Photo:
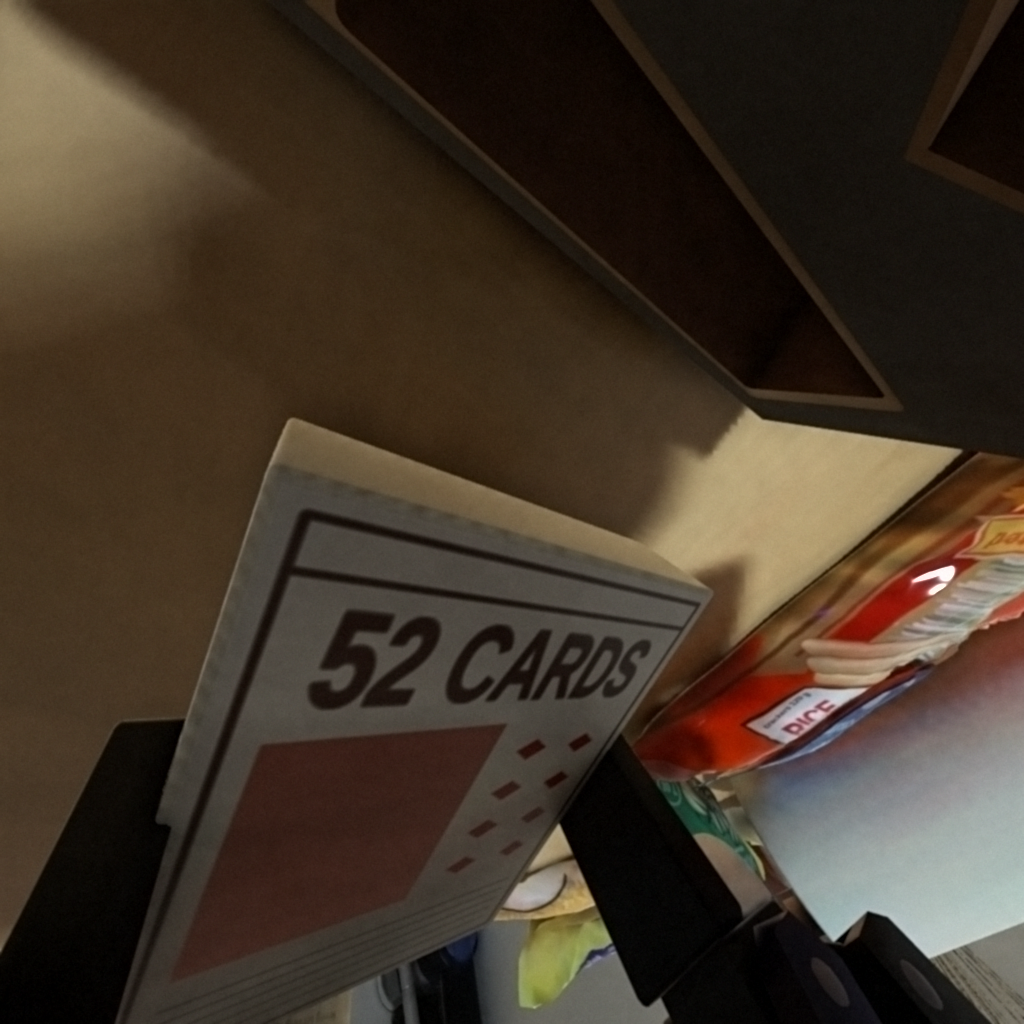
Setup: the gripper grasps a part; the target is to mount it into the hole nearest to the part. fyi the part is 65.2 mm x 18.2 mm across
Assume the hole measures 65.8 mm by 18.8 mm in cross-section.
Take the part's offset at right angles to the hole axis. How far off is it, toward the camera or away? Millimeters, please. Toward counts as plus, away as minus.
-7 mm
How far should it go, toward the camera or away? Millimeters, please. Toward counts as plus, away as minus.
+7 mm
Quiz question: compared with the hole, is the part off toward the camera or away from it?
Away from it
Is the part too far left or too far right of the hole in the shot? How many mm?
Right, 2 mm
